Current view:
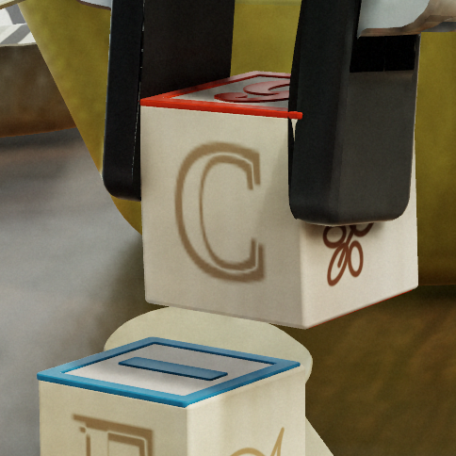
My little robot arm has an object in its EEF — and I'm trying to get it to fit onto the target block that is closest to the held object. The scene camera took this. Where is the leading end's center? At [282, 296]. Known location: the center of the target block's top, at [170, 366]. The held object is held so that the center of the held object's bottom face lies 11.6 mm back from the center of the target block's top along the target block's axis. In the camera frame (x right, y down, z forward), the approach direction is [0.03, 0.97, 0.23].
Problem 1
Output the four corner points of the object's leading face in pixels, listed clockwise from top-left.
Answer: [142, 303], [260, 264], [420, 288], [306, 331]
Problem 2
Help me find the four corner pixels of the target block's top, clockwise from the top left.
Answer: [33, 373], [150, 332], [306, 360], [191, 403]
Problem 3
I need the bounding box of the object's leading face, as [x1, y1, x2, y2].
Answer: [142, 264, 420, 331]
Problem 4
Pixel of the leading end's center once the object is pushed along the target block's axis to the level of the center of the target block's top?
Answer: [283, 373]
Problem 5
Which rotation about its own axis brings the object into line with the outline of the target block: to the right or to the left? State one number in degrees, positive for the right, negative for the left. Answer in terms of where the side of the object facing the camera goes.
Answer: -1
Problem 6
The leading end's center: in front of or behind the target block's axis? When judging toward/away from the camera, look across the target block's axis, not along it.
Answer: in front
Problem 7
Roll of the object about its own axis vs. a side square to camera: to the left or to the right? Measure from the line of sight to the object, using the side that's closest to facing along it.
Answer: left
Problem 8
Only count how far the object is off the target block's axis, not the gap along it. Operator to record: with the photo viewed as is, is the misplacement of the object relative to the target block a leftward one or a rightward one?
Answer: Rightward
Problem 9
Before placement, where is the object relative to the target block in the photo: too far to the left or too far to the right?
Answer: It's too far to the right.
